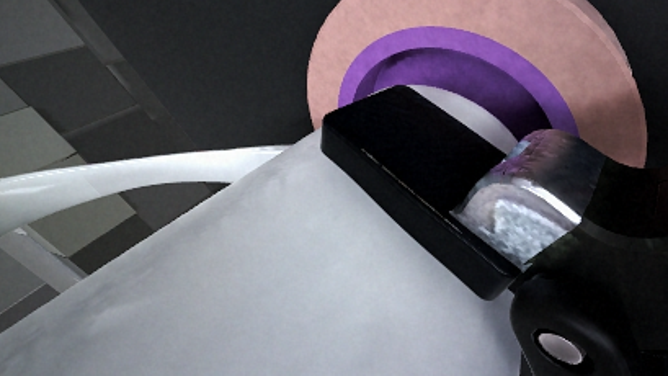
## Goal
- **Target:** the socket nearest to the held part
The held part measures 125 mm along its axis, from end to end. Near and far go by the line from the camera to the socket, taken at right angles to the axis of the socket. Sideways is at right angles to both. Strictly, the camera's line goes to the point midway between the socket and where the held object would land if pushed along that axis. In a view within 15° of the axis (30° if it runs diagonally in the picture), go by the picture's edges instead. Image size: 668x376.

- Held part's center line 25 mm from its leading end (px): (401, 221)
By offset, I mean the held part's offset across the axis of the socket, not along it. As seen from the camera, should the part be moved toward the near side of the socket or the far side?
near
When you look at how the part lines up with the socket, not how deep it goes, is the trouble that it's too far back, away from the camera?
Yes
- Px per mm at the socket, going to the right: 2.9
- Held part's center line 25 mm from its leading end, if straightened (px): (402, 221)
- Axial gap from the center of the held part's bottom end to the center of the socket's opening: 1.7 mm
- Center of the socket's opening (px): (441, 152)
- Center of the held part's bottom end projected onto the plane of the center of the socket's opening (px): (434, 168)
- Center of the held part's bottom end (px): (432, 171)
